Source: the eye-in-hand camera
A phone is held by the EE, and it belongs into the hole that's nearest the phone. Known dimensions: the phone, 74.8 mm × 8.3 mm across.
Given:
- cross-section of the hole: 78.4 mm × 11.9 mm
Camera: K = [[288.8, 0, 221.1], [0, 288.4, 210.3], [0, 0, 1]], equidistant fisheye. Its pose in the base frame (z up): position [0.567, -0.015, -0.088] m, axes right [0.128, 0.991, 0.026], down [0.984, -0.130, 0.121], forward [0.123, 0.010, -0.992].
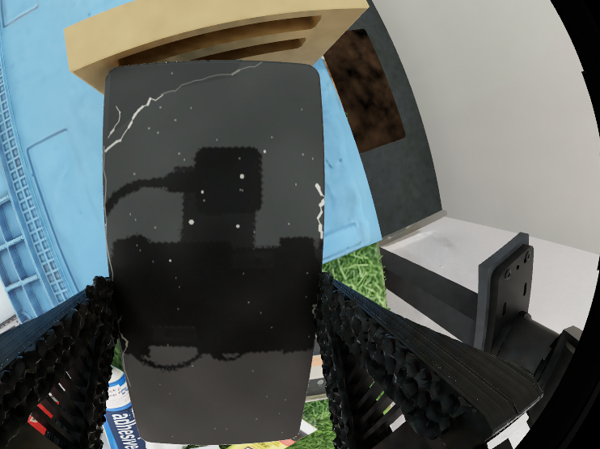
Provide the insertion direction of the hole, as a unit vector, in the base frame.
[-0.99, -0.14, 0.00]
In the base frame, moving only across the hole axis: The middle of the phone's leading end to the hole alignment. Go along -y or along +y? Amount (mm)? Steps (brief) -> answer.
Move right ≈ 5.6 mm, along [-0.14, 0.98, 0.13]
Move to the far side ≈ 3.0 mm, along [-0.02, 0.13, -0.99]
y: 5.6 × 0.98 + 3.0 × 0.13 = 5.9 mm
Final answer: 5.9 mm +y
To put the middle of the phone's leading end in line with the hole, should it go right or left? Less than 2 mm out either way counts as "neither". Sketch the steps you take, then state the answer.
Leading end at [212, 63], hole at [220, 37]
Gap along the axis ≈ 10.4 mm
Pushed straight in, it lands at [204, 38]
Its miss has a component of 15.8 px left
Scale that way ≈ 2.8 px/mm
Offset = 15.8 / 2.8 = 5.6 mm
Final answer: Right
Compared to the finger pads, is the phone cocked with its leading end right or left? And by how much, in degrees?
0°
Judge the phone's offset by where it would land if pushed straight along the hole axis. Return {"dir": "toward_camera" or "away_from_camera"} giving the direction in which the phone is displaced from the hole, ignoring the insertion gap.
{"dir": "toward_camera"}
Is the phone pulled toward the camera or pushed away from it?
pulled
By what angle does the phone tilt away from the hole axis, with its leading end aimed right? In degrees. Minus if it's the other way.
+14
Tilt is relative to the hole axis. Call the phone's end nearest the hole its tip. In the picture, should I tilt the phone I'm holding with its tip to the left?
Yes
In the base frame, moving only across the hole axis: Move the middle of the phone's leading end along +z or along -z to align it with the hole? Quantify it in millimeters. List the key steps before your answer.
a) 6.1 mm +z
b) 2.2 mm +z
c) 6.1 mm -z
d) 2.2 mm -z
Move right ≈ 5.6 mm, along [-0.14, 0.98, 0.13]
Move to the far side ≈ 3.0 mm, along [-0.02, 0.13, -0.99]
z: 5.6 × 0.13 + 3.0 × -0.99 = -2.2 mm
Final answer: d
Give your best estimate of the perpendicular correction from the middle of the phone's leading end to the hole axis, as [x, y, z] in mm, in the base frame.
[-0.8, 5.9, -2.2]
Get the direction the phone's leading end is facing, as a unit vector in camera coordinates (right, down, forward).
[-0.01, -1.00, -0.10]
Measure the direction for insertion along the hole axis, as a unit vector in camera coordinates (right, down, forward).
[-0.27, -0.96, -0.12]
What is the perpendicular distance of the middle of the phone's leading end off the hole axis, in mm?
6.4
